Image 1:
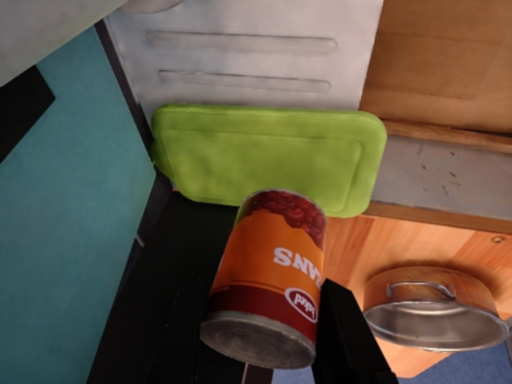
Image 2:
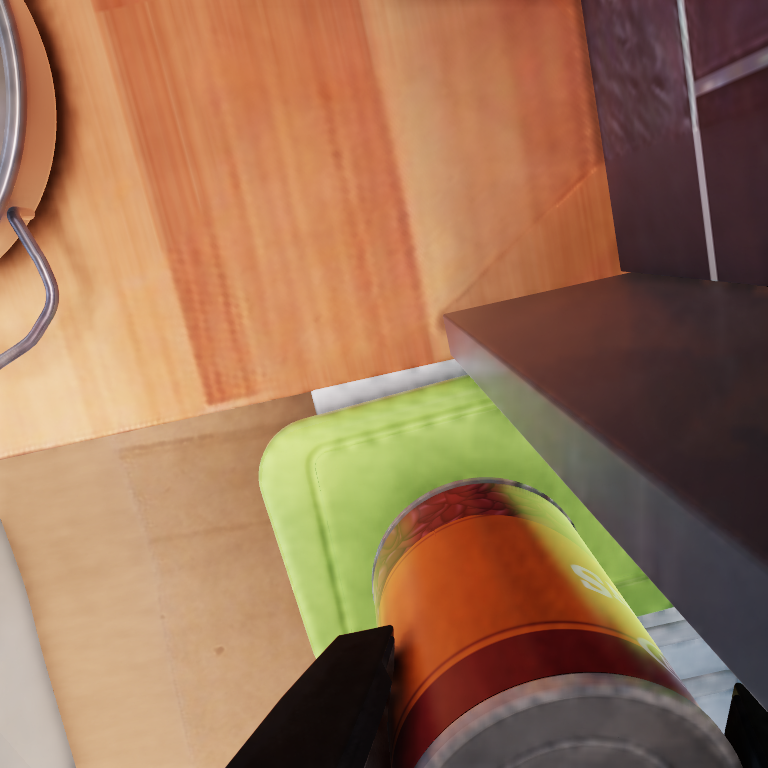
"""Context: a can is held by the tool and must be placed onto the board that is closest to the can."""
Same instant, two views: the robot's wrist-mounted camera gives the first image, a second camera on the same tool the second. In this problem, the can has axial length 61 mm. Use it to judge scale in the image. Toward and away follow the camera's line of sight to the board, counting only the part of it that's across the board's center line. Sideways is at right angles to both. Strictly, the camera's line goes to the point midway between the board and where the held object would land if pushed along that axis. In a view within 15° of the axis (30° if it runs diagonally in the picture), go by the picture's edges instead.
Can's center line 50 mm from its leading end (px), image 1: [260, 316]
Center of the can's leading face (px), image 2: [478, 575]
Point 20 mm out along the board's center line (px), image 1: [247, 198]
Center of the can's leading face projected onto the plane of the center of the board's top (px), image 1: [290, 177]
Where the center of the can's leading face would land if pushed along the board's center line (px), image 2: [458, 521]
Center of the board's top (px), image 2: [537, 509]
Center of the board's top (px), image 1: [255, 171]
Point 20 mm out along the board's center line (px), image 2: [560, 542]
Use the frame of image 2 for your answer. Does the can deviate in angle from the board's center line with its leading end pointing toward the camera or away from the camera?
Toward
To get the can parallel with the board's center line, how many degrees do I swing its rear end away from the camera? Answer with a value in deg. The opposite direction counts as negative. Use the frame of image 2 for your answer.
-4
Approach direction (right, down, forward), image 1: [0.21, -0.75, 0.63]
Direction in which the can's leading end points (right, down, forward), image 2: [-0.07, -0.27, 0.96]
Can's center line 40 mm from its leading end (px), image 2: [529, 714]
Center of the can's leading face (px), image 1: [281, 219]
